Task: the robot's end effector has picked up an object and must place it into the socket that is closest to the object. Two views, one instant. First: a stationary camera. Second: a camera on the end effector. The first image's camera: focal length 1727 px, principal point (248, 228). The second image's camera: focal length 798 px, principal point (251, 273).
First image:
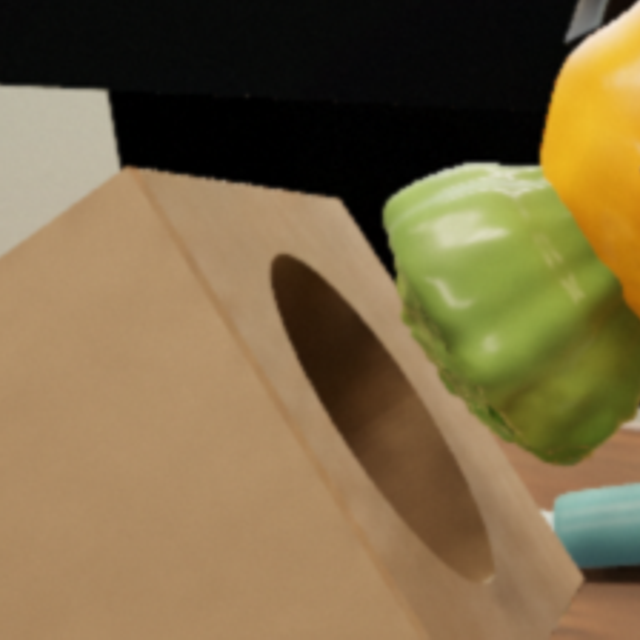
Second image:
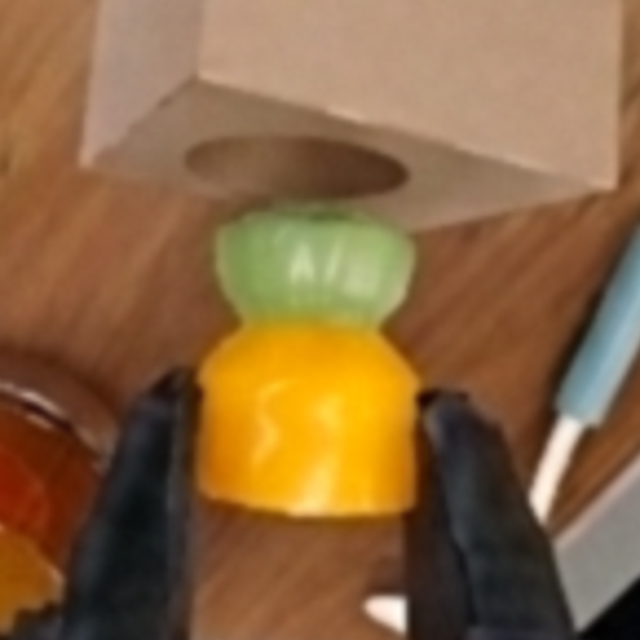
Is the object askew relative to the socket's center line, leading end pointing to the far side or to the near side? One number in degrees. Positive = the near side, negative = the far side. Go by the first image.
+1.5
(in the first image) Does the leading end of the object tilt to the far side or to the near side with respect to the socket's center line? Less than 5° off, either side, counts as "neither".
neither
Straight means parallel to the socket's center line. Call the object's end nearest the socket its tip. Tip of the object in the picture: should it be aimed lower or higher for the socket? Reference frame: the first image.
lower
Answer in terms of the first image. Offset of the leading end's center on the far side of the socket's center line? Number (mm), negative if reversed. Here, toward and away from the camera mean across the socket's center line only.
+4
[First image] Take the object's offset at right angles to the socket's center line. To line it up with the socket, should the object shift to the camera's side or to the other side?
the camera's side
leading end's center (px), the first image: (430, 357)
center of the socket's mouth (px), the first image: (385, 415)
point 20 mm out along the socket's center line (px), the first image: (554, 305)
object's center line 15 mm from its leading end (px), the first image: (558, 280)
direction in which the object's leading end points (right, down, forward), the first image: [-0.82, 0.53, 0.21]
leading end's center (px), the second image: (319, 209)
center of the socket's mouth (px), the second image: (294, 171)
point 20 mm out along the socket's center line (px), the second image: (285, 288)
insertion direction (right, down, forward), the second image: [0.09, -0.99, 0.14]
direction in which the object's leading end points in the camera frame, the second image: [0.08, -0.99, 0.11]
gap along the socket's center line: 6 mm
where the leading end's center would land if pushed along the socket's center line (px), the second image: (322, 173)
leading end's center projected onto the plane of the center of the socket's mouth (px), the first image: (380, 390)
